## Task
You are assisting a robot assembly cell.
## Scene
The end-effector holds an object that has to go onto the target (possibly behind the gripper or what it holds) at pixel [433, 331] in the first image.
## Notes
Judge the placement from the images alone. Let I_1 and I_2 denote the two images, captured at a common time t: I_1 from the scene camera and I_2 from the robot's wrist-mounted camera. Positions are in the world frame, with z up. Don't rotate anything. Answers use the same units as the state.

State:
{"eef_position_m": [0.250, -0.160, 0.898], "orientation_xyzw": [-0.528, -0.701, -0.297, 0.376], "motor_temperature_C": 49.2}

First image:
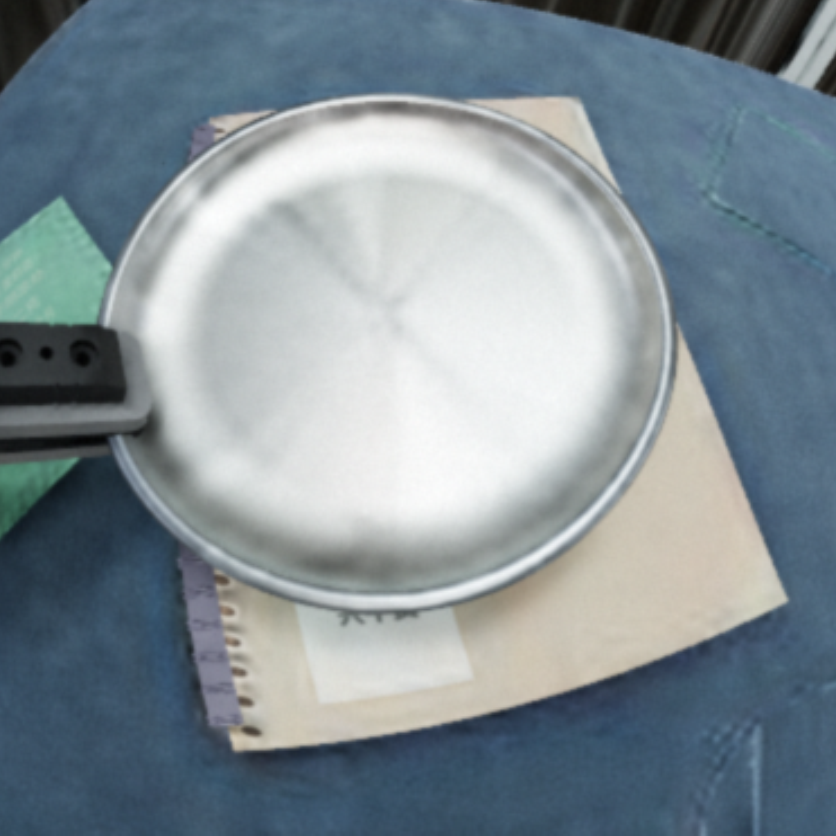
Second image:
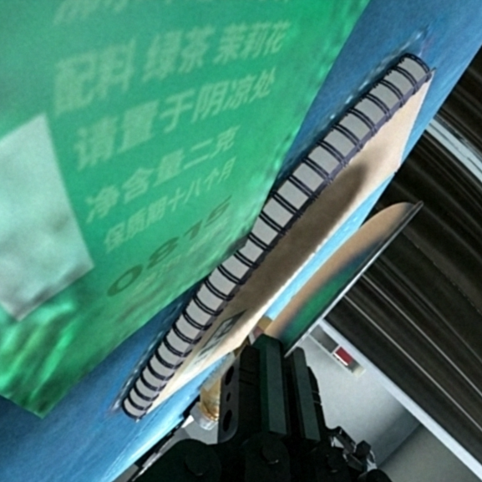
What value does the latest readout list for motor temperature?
49.2 C
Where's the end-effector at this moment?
[0.250, -0.160, 0.898]
